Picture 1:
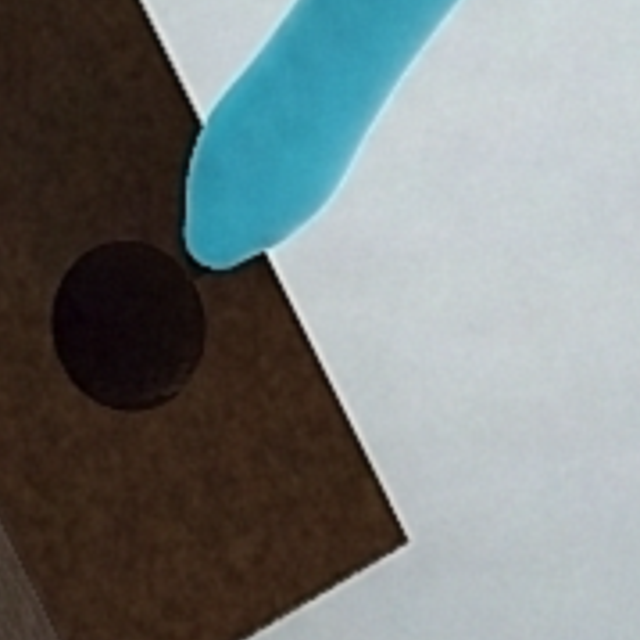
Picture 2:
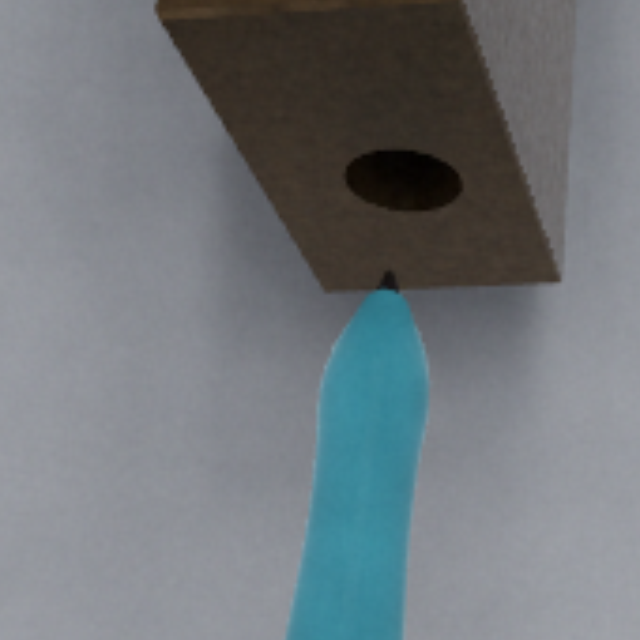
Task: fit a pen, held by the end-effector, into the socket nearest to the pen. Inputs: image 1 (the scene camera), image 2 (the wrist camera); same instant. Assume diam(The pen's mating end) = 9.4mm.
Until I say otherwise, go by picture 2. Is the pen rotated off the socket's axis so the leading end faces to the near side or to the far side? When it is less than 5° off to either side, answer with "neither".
far side

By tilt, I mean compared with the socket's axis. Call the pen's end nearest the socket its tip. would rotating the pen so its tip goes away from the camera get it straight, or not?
no

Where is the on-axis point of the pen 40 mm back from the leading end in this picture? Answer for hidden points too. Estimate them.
(349, 600)

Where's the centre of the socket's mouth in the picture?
(403, 181)

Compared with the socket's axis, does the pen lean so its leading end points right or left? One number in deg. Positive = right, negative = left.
1

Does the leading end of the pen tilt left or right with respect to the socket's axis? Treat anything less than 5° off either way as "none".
none

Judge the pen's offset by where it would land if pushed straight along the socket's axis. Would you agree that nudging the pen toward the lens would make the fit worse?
Yes

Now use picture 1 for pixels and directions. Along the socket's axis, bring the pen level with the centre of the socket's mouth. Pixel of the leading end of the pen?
(116, 295)

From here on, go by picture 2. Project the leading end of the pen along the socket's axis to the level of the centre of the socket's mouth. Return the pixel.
(399, 169)

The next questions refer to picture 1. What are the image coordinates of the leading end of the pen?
(189, 278)

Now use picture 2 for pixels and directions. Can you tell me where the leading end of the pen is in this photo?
(390, 271)

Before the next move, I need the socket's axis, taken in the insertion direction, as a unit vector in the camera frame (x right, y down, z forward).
[0.04, -0.93, 0.37]

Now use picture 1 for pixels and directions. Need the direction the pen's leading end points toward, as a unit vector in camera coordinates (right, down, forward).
[-0.33, 0.47, 0.82]

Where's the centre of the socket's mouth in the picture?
(129, 326)

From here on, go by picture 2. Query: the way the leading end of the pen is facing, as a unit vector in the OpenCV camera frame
[0.01, -0.71, 0.70]

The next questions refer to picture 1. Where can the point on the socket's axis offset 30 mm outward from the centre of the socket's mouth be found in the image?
(335, 278)

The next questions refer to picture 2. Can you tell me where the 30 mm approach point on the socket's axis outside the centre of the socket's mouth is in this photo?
(377, 472)
